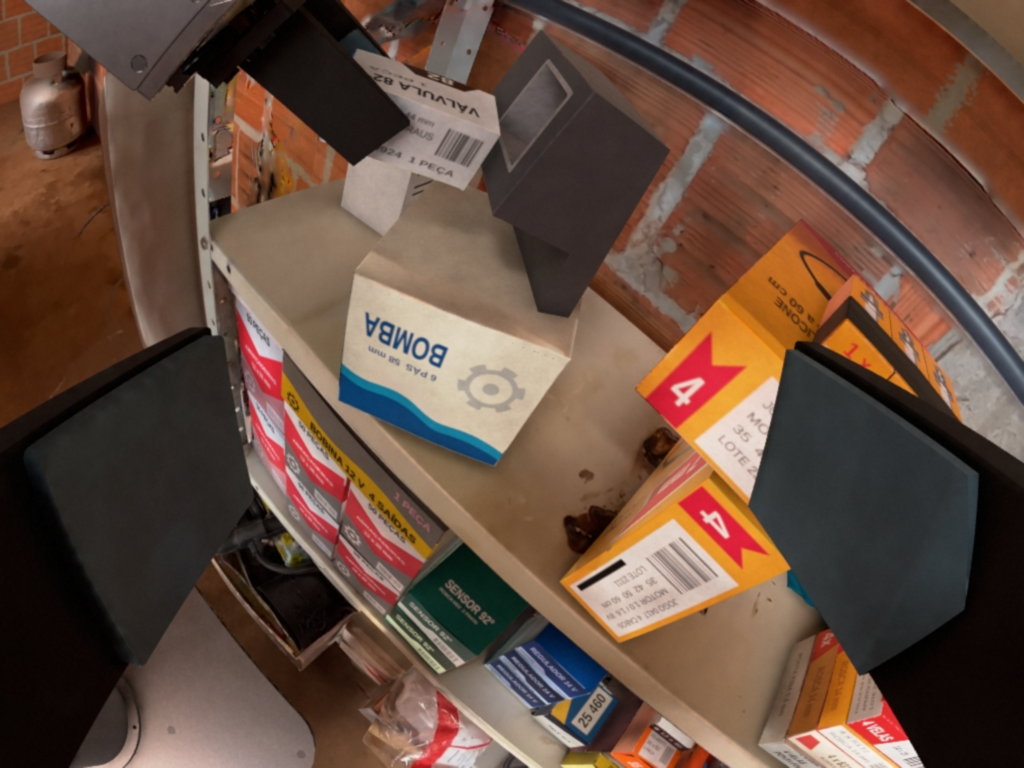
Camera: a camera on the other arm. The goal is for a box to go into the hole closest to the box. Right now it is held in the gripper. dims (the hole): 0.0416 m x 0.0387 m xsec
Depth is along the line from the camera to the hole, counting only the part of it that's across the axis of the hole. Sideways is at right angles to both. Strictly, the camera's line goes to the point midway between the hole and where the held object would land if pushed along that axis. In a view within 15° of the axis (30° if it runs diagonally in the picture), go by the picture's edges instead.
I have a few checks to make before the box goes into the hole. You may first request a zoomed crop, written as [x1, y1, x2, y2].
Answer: [360, 20, 610, 270]
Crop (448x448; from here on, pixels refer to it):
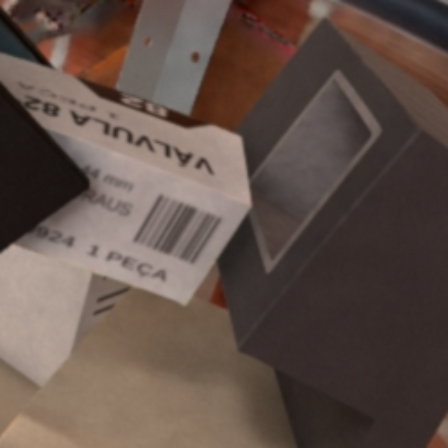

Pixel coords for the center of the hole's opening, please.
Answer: (304, 164)

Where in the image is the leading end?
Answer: (214, 219)

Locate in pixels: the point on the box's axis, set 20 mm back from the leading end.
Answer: (145, 191)

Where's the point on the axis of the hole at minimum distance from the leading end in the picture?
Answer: (283, 151)

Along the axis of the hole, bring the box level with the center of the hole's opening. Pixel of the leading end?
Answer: (235, 229)

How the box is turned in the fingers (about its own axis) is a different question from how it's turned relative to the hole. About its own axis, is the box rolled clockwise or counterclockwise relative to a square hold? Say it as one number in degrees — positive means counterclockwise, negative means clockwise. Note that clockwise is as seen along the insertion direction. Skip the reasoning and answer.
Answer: -7

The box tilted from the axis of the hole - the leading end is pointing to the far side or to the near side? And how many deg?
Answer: 1 degree to the near side

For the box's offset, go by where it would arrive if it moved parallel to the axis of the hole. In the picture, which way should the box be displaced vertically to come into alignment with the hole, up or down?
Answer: Up

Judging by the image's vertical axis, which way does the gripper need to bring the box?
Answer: Up

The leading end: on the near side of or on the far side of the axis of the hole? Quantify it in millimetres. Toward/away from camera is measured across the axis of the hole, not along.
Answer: 16.7 mm to the far side

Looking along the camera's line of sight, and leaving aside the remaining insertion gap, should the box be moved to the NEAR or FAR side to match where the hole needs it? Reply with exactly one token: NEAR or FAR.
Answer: NEAR

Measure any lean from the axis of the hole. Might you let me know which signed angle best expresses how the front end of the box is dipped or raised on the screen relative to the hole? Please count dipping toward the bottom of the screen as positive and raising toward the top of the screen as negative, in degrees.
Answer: -5°

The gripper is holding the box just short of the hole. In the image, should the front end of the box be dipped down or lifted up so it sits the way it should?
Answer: down

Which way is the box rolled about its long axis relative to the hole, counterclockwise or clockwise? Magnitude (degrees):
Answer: 7 degrees clockwise

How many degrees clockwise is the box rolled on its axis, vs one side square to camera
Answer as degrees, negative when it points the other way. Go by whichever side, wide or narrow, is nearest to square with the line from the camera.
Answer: 29
